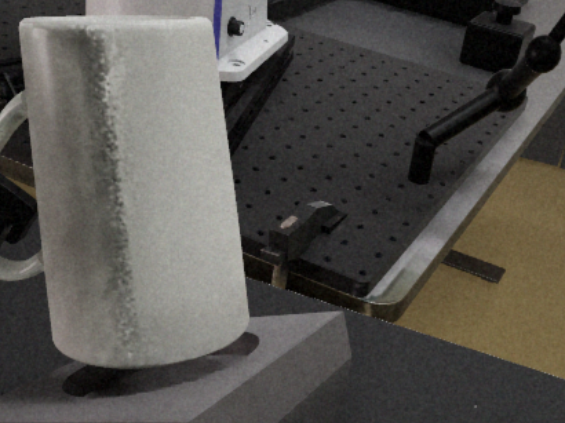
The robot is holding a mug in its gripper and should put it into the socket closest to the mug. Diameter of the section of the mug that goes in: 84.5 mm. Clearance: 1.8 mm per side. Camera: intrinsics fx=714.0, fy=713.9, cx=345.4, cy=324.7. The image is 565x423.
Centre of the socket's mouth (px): (163, 360)
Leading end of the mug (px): (154, 325)
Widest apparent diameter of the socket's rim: 203 px
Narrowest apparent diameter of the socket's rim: 47 px
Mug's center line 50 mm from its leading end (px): (141, 217)
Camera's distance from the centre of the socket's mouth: 33.4 cm
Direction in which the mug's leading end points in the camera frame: [0.00, 0.91, 0.42]
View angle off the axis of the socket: 76.1 degrees
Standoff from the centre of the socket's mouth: 17 mm
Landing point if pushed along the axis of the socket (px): (162, 360)
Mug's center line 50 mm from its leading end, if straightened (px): (126, 214)
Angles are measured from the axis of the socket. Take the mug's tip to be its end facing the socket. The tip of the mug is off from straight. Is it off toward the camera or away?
away
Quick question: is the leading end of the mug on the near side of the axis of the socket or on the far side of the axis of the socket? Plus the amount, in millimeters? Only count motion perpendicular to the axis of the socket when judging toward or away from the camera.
Hard to tell from this view: somewhere between 8 mm to the near side and 4 mm to the far side. A closer look or another angle would help.
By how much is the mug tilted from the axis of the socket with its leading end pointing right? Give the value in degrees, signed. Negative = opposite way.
-6.4
